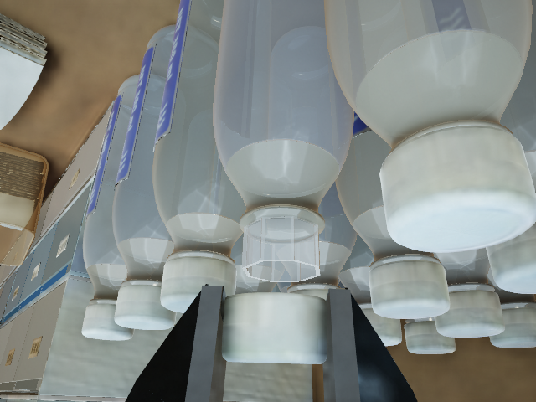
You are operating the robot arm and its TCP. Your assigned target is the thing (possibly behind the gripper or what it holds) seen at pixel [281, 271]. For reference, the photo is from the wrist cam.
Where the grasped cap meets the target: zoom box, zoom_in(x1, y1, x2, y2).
zoom_in(170, 220, 340, 390)
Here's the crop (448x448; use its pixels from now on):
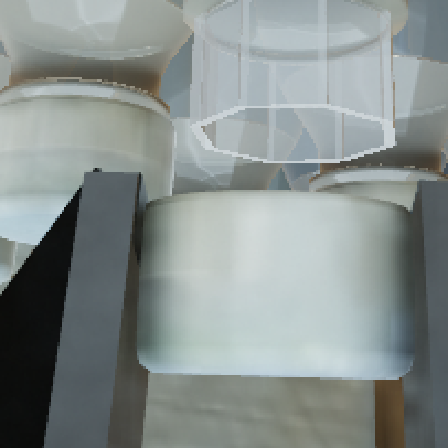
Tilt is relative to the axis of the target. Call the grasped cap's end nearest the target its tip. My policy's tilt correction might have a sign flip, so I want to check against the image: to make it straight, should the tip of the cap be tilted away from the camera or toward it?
The tip should be tilted away from the camera.
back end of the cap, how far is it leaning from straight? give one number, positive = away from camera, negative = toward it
+4.6°
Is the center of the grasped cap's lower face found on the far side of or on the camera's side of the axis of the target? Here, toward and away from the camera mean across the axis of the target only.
Camera's side
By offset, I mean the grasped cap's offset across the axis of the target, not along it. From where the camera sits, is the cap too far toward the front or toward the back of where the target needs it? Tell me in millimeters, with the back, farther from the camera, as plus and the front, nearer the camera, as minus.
-2.7 mm
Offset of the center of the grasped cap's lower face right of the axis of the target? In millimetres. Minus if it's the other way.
-2.0
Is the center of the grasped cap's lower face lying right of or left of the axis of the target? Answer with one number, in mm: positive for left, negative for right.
2.0
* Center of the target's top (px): (294, 136)
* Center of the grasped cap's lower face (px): (277, 211)
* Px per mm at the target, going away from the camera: 2.3
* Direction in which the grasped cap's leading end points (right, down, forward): [0.03, -0.93, 0.37]
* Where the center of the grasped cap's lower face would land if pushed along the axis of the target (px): (278, 129)
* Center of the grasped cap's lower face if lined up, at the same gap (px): (293, 217)
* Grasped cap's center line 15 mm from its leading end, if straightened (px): (275, 344)
